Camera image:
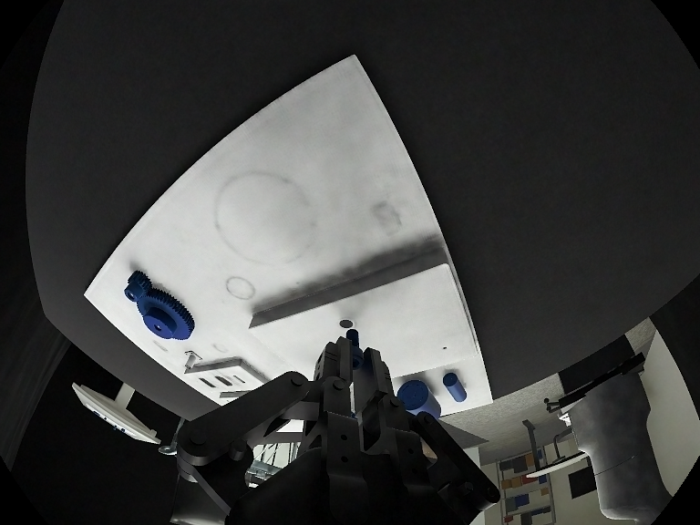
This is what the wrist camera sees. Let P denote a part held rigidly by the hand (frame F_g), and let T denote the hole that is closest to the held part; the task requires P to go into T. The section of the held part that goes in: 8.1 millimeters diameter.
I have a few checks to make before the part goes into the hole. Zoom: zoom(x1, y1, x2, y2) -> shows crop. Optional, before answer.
zoom(280, 280, 380, 380)
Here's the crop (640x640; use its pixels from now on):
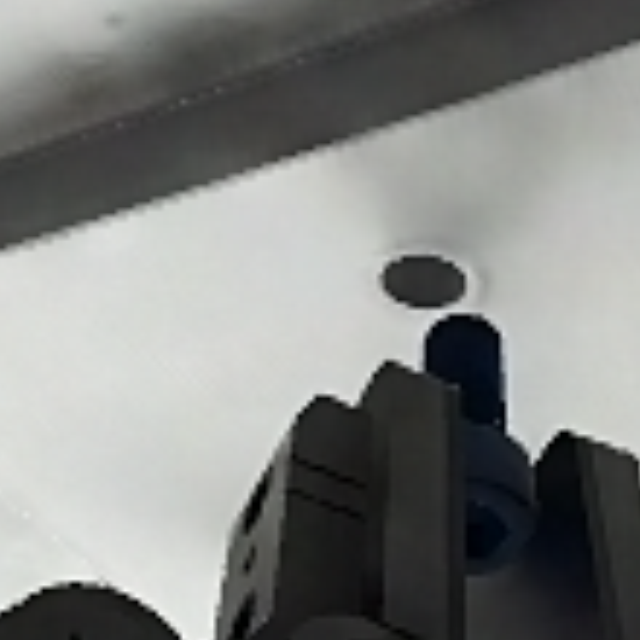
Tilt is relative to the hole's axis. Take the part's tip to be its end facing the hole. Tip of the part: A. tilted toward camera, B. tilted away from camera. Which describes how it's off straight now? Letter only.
B
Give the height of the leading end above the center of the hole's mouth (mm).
7.1
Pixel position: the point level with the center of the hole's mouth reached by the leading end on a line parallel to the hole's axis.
(466,288)
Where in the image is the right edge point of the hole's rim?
(466,287)
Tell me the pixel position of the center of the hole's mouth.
(423,282)
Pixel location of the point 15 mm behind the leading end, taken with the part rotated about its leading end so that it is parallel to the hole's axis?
(451,464)
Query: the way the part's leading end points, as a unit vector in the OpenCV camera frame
[0.00, -0.39, 0.92]
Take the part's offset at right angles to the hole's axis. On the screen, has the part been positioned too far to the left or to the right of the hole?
It has been positioned too far to the right.
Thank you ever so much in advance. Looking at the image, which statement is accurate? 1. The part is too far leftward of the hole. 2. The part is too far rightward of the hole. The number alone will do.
2
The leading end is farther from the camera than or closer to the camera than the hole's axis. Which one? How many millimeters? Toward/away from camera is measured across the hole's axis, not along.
0.2 mm farther
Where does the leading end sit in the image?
(462,341)
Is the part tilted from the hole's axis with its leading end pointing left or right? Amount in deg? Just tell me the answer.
3.3° left
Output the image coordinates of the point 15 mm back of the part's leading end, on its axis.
(463,436)
